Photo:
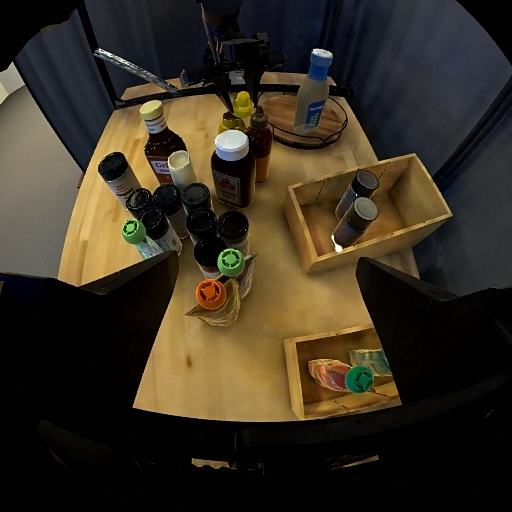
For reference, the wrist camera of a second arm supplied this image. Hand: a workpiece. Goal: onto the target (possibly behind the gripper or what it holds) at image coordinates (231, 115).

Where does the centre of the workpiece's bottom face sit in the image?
(241,110)
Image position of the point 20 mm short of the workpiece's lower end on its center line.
(242,103)
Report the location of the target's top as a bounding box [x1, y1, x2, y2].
[222, 110, 241, 121]
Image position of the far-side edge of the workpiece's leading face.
(241,102)
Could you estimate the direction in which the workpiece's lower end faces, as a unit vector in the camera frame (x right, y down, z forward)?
[-0.12, 0.13, 0.98]
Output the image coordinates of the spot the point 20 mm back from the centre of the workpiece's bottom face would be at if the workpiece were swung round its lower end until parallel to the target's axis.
(241,101)
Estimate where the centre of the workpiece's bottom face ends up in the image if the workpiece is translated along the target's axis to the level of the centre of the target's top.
(241,112)
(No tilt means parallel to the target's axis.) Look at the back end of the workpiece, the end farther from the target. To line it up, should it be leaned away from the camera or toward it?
Away
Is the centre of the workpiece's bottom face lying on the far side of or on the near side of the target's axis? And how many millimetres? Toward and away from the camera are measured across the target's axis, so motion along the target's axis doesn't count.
Can't tell exactly from this view: probably between 3 mm to the near side and 11 mm to the far side. I'd look again from closer, or from another side.
